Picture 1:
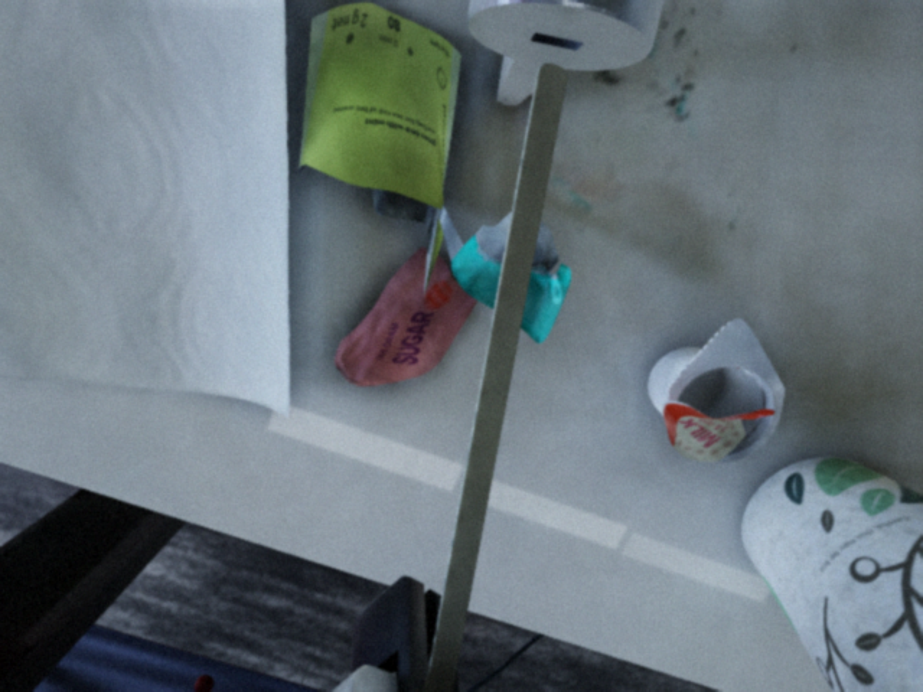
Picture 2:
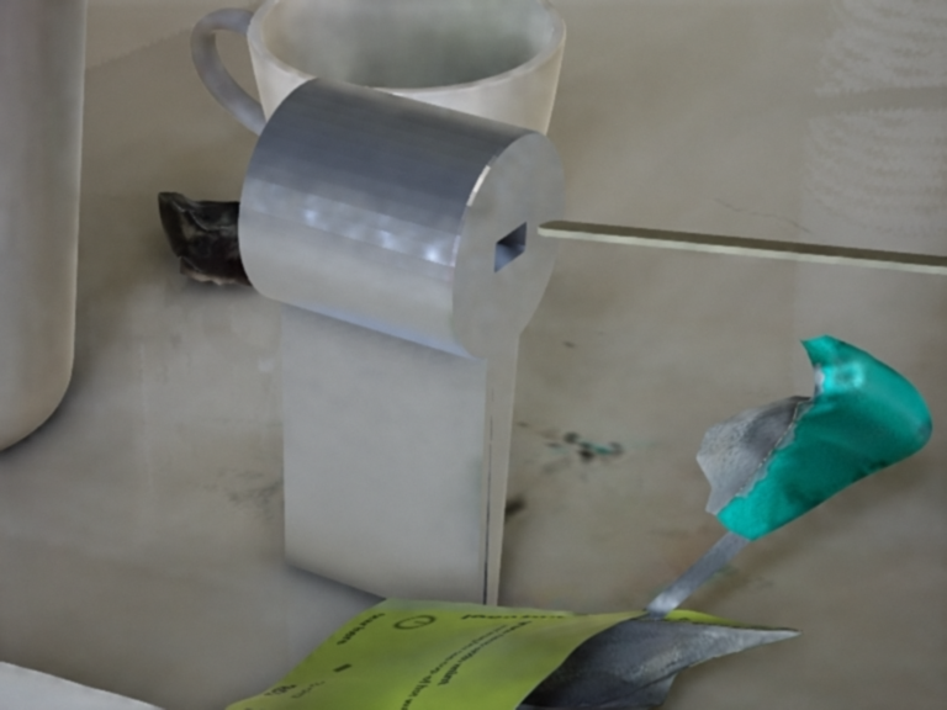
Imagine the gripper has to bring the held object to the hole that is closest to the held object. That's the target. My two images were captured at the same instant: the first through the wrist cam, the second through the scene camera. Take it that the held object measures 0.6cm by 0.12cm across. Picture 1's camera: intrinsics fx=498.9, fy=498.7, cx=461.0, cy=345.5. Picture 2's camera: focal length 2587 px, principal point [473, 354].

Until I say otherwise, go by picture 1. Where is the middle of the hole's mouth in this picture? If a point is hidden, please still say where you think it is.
[556, 41]

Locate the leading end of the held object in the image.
[554, 65]

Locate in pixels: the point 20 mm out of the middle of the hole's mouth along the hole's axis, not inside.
[536, 148]

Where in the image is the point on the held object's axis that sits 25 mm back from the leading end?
[529, 196]

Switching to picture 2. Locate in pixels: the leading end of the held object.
[542, 227]

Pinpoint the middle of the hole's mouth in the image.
[510, 247]

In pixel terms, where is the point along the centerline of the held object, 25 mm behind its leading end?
[689, 241]

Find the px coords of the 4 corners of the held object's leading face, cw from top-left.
[532, 227], [551, 219], [552, 227], [532, 235]

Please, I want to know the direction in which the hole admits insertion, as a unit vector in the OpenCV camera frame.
[-0.87, -0.26, 0.42]

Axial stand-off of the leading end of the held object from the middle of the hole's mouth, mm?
6 mm

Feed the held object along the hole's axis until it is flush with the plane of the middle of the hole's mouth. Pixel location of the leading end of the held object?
[510, 218]

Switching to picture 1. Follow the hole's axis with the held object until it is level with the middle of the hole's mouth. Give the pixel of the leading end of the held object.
[560, 33]

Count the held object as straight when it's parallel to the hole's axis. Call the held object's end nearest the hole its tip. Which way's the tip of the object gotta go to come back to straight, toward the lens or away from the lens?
Toward

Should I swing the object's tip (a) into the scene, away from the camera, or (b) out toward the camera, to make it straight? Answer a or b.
b

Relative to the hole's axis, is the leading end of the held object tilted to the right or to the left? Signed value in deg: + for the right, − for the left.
-1

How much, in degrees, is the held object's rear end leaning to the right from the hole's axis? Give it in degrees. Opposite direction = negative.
1

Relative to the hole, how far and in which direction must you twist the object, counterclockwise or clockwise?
Twist it 8° counterclockwise.

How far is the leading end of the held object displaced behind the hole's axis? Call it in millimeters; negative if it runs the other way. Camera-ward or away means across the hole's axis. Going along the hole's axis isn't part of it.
-5

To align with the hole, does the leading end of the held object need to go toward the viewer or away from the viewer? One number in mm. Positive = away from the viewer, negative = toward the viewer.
5
